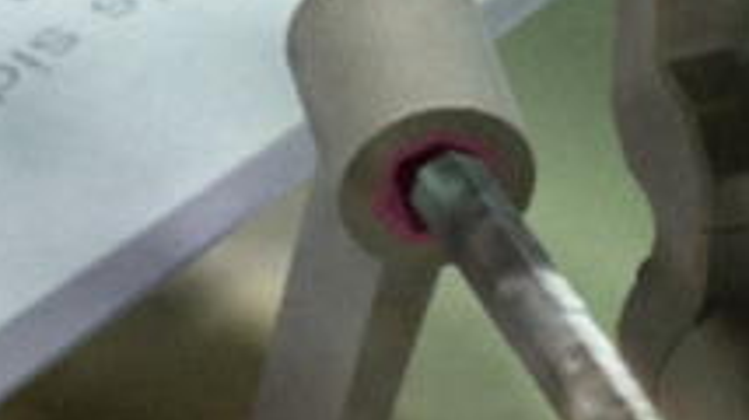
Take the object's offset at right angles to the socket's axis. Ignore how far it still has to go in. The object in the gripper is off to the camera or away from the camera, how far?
To the camera, 4 mm.

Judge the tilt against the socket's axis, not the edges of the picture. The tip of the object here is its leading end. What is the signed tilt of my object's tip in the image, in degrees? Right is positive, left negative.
-7.8°

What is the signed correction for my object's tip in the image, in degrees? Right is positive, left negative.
7.8°

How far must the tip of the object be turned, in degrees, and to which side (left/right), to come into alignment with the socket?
7.8 degrees, right

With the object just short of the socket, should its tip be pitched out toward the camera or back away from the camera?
Back away from the camera

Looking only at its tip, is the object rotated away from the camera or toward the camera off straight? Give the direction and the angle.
Toward the camera, 3.0°
